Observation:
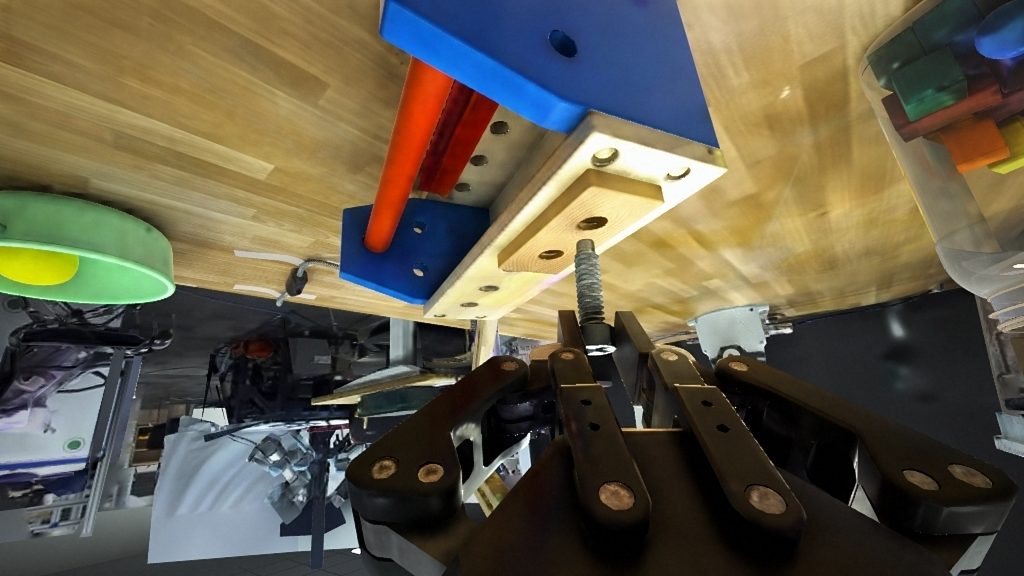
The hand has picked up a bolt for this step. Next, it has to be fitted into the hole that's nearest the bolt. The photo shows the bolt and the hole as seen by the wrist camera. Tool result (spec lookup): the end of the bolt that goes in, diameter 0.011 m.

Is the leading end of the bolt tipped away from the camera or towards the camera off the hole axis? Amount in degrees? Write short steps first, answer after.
If it were straight, the bolt would be seen about 66° from end-on
It's seen about 63° from end-on
Its back end leans 66 - 63 = 3° towards the camera, so its leading end points away from the camera
Answer: away, 3°

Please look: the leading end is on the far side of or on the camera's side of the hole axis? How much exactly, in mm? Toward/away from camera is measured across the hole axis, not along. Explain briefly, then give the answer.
Leading end at (584, 242), hole at (593, 223)
Gap along the axis ≈ 5.9 mm
Pushed straight in, it lands at (583, 230)
Its miss has a component of 5.0 px away from the camera
Scale that way ≈ 0.94 px/mm
Offset = 5.0 / 0.94 = 5.3 mm
Answer: far side, 5.3 mm

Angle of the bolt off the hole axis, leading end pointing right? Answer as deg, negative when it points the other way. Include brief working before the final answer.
Leading end at (584, 242)
50 mm back along its center line: (594, 348)
If it were straight, that would be at (601, 349)
The difference has a component of 6.9 px left
At about 2.41 px/mm, that's 6.9 / 2.41 = 2.9 mm
Its back end leans asin(2.9 / 50) = 3° that way, so its leading end points right
Answer: +3

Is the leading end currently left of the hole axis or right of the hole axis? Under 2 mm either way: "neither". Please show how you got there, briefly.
Leading end at (584, 242), hole at (593, 223)
Gap along the axis ≈ 5.9 mm
Pushed straight in, it lands at (583, 230)
Its miss has a component of 10.8 px left
Scale that way ≈ 2.21 px/mm
Offset = 10.8 / 2.21 = 4.9 mm
Answer: left

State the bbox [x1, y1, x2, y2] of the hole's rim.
[578, 216, 608, 230]

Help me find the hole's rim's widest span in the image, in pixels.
31 px

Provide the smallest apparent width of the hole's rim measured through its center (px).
13 px

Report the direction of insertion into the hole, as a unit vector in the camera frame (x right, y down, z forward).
[-0.09, -0.94, 0.32]

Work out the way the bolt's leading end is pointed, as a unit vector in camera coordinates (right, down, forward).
[-0.02, -0.93, 0.36]
